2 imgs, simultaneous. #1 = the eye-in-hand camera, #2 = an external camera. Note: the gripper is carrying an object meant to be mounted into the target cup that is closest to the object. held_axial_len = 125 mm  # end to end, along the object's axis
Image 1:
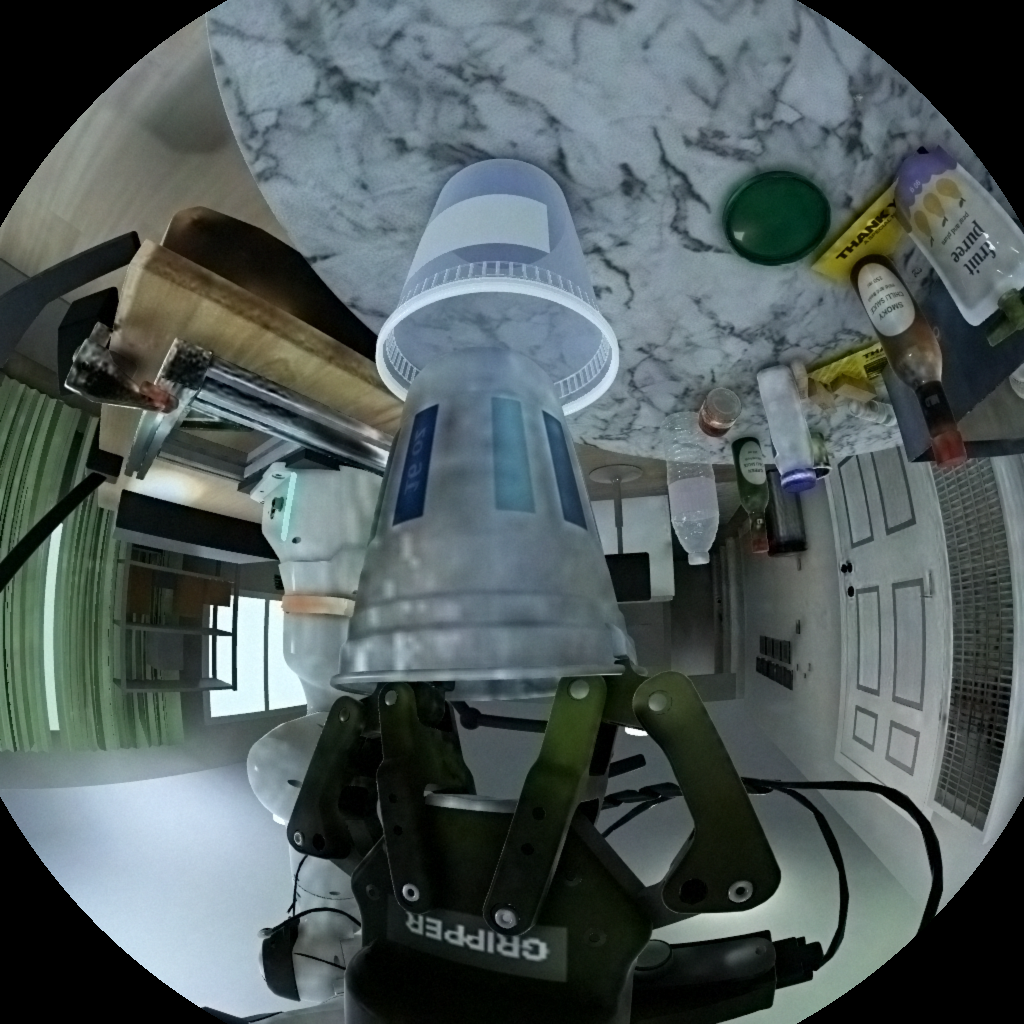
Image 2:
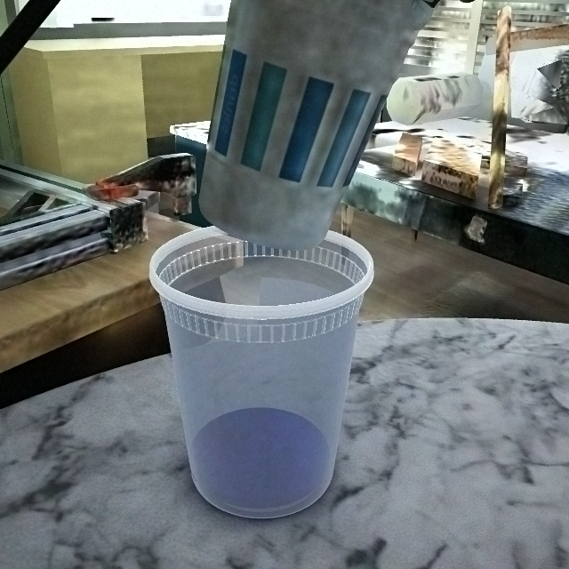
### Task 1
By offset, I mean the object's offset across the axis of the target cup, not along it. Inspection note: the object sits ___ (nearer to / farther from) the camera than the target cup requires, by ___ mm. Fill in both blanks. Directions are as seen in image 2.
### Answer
Farther from, 6 mm

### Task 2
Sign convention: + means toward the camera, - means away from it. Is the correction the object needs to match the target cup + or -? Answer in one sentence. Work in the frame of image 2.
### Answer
The correction is +.

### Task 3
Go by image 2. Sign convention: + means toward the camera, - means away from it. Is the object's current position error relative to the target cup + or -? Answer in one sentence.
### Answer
The error is -.

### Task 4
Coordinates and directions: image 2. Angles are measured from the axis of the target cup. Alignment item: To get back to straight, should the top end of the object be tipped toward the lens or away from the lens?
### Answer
The top end should be tipped 2° toward the lens.

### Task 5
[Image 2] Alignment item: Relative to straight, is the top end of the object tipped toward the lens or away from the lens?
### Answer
The top end is tipped 2° away from the lens.

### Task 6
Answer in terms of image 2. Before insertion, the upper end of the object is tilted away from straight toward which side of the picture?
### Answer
Right

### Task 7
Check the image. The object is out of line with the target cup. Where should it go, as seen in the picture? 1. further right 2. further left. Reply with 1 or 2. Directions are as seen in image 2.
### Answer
1
